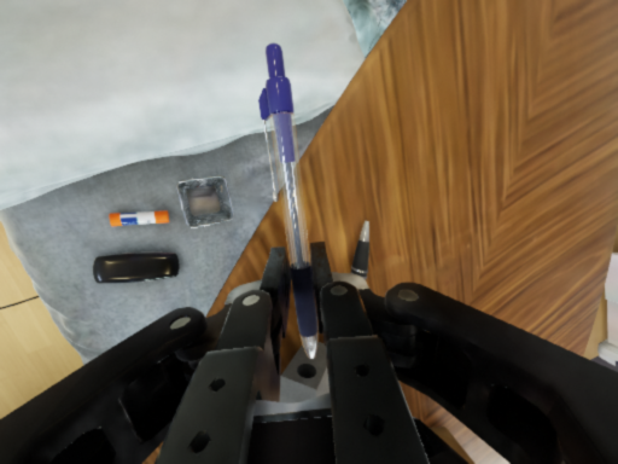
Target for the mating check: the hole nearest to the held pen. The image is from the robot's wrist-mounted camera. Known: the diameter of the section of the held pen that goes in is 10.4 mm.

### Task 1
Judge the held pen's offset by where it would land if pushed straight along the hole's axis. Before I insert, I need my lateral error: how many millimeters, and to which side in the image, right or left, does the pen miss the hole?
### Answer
2.0 mm, right
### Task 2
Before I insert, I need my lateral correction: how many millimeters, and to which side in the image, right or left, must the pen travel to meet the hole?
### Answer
2.0 mm, left
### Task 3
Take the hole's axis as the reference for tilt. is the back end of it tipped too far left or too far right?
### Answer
left
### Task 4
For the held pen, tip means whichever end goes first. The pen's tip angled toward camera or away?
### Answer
away
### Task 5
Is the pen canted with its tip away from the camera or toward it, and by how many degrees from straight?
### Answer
Tip away from the camera, 10°
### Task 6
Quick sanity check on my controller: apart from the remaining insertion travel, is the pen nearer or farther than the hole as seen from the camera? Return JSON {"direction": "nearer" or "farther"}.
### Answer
{"direction": "nearer"}
